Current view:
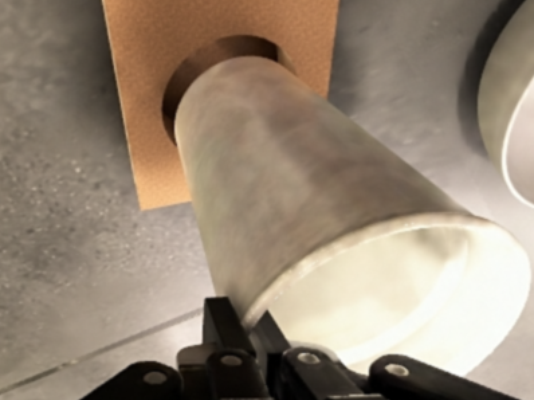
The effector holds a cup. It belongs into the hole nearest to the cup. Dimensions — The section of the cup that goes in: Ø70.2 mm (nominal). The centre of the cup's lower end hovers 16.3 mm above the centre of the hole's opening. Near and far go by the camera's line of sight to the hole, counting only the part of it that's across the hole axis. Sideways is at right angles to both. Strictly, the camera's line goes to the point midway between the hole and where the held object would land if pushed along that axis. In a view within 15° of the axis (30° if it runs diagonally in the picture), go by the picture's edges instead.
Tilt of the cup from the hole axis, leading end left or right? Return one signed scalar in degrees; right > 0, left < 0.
-3
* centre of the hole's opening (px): (230, 103)
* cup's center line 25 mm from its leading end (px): (252, 142)
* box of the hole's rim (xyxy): [161, 35, 297, 161]
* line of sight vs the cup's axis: 32 deg
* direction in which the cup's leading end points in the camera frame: [-0.17, -0.63, 0.76]
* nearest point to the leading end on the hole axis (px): (238, 120)
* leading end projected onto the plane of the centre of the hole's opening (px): (228, 102)
